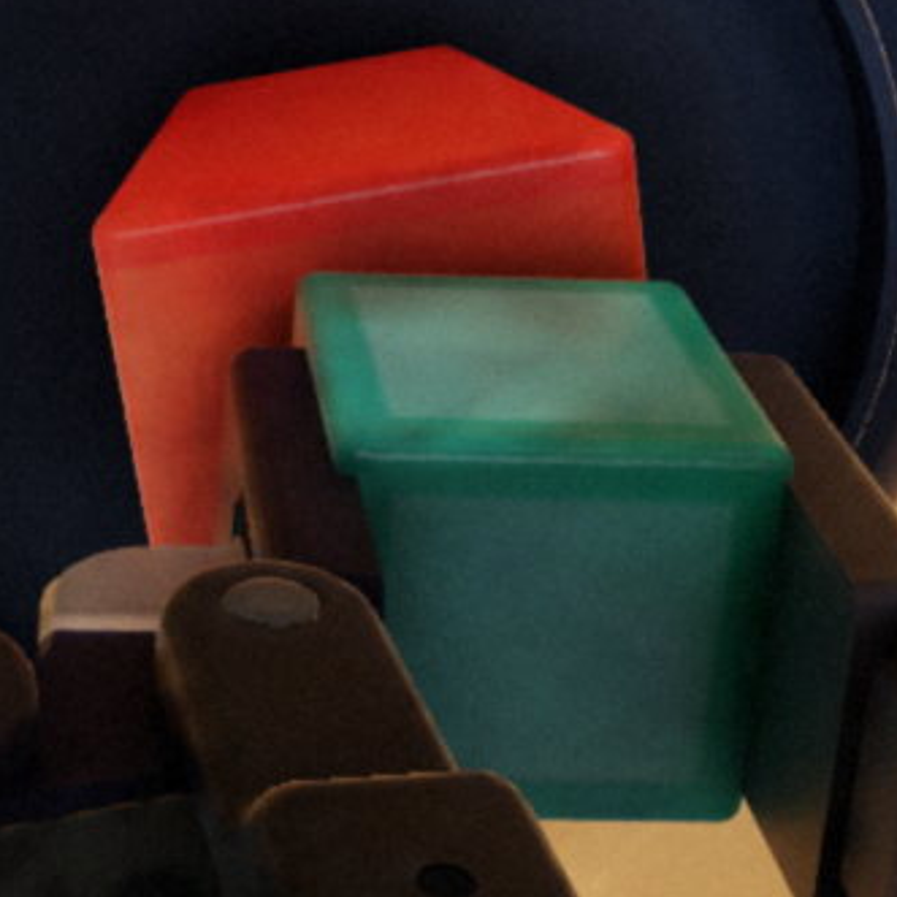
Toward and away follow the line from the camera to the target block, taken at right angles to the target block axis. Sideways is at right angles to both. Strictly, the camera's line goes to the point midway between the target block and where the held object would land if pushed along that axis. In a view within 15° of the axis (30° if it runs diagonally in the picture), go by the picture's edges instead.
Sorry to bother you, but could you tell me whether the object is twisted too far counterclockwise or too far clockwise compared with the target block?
Clockwise
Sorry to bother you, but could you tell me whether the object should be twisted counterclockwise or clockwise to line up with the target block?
Counterclockwise
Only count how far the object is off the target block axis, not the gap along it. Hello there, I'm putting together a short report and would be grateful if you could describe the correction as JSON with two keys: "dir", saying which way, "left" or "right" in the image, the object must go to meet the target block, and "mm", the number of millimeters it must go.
{"dir": "left", "mm": 5}
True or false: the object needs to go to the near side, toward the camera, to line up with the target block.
True
